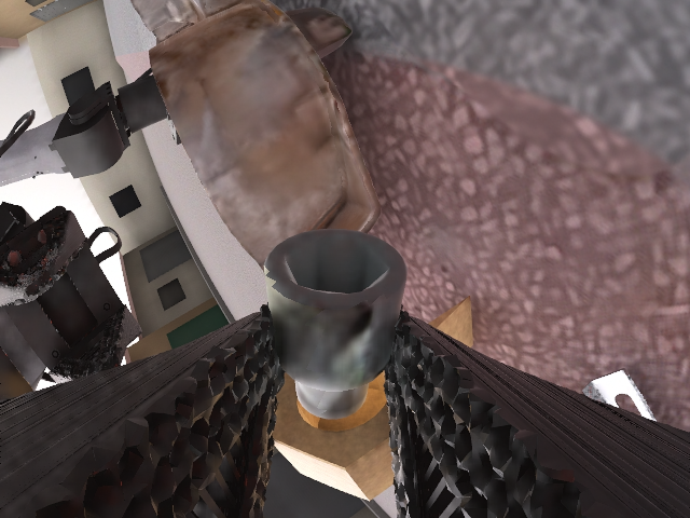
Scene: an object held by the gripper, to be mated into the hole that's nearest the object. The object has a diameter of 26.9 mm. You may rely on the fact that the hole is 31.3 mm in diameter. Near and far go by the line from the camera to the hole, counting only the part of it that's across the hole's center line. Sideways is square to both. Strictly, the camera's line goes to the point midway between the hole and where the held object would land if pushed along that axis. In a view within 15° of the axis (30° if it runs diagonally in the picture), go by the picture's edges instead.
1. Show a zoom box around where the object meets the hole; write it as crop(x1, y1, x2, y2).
crop(140, 138, 520, 518)
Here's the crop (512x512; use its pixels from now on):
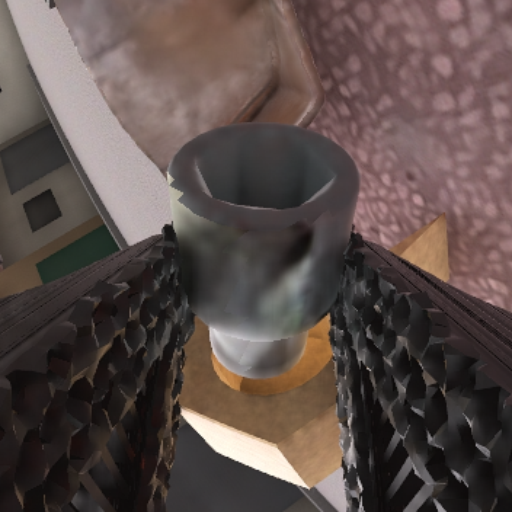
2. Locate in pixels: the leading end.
[258, 339]
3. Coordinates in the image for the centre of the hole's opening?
[273, 339]
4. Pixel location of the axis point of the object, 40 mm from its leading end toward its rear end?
[263, 179]
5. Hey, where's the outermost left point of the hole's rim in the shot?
[213, 366]
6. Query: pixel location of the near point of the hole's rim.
[298, 386]
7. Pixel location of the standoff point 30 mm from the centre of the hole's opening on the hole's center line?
[229, 244]
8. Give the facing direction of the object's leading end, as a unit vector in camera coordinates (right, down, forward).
[-0.05, 0.85, 0.53]
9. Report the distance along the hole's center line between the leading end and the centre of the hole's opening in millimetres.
11 mm
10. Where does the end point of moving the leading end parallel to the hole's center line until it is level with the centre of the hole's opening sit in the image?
[274, 369]
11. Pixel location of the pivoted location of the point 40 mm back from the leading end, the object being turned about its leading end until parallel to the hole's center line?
[179, 175]
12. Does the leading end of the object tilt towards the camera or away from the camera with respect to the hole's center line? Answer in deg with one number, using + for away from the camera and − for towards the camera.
12
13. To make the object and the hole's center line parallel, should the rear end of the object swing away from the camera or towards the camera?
Away
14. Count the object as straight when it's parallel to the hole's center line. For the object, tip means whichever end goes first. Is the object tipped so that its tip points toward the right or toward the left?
Its tip points toward the left.
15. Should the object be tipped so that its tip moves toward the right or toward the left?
Its tip should move toward the right.
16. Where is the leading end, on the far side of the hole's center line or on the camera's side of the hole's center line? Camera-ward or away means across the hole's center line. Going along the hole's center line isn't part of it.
Camera's side
